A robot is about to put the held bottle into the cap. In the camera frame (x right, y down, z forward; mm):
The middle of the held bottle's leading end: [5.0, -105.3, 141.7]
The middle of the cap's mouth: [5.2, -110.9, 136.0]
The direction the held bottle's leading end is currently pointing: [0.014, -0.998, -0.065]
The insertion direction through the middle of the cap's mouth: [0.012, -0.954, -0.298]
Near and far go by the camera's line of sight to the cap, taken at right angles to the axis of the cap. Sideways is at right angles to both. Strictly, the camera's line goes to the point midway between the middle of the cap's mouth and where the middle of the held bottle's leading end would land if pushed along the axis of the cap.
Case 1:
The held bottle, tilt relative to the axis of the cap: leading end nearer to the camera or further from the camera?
Further
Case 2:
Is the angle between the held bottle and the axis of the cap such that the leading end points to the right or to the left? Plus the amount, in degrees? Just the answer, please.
0 degrees
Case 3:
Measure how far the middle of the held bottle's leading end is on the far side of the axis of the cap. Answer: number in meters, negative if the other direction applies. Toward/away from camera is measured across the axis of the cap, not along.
0.0037
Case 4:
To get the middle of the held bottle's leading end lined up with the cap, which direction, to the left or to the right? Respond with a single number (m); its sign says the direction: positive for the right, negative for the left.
0.0002
